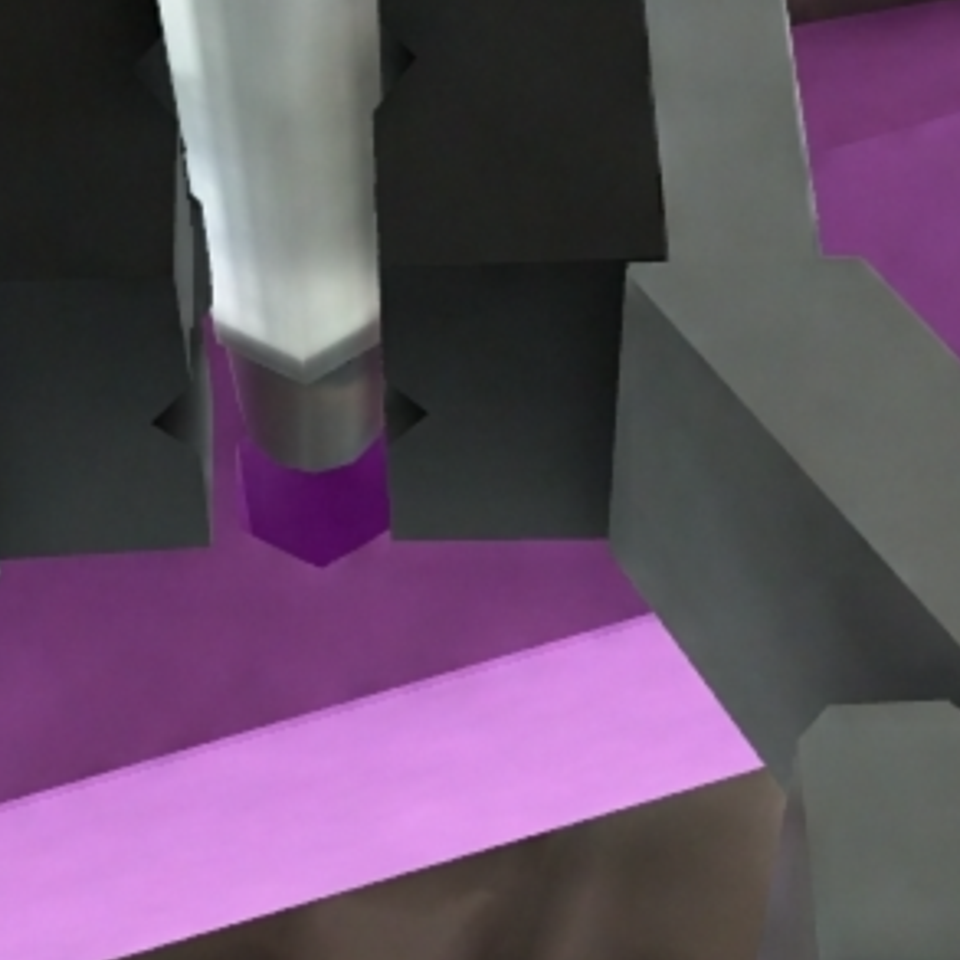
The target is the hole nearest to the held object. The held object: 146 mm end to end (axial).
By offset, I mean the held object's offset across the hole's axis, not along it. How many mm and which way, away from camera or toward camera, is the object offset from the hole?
7.6 mm toward the camera.
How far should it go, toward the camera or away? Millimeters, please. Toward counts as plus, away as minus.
-7.6 mm
